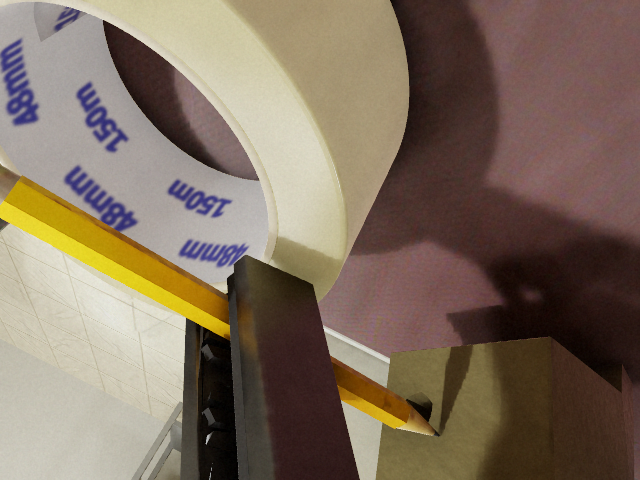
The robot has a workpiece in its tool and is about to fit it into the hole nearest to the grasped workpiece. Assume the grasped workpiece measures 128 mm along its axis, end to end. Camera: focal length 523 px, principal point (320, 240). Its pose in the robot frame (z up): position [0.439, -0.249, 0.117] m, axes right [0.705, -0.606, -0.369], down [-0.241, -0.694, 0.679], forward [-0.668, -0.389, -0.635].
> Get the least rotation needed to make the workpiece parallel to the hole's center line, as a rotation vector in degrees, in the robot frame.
[5, 1, -3]
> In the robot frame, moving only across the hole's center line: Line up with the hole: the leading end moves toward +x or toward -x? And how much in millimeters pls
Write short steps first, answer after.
Move toward the bottom of the picture ≈ -3.8 mm, along [-0.34, -0.28, 0.89]
Move further from the camera ≈ 9.9 mm, along [-0.94, 0.10, -0.33]
x: -3.8 × -0.34 + 9.9 × -0.94 = -8.0 mm
So: -x, 8.0 mm
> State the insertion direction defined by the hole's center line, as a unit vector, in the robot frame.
[0.00, -0.95, -0.30]
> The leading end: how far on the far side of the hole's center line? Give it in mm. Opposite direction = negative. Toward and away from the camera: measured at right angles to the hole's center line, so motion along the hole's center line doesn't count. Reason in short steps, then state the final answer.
Leading end at (438, 435), hole at (417, 410)
Gap along the axis ≈ 0.3 mm
Pushed straight in, it lands at (439, 435)
Its miss has a component of 29.7 px nearer to the camera
Scale that way ≈ 2.99 px/mm
Offset = 29.7 / 2.99 = 9.9 mm
So: -9.9
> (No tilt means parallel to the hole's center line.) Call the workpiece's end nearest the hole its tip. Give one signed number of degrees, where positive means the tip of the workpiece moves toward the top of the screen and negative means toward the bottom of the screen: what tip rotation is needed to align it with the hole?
4
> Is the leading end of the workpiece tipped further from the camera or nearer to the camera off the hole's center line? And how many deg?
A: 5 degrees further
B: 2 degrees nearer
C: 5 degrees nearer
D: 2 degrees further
C
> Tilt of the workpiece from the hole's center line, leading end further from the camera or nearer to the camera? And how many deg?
nearer, 5 degrees
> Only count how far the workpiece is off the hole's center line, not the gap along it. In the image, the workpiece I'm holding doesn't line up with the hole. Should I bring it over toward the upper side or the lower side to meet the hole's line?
upper
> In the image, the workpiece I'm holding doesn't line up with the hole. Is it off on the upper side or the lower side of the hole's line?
lower
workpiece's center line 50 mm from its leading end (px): (306, 361)
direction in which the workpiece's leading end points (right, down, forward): [0.71, 0.52, 0.48]
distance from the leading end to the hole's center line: 10.6 mm
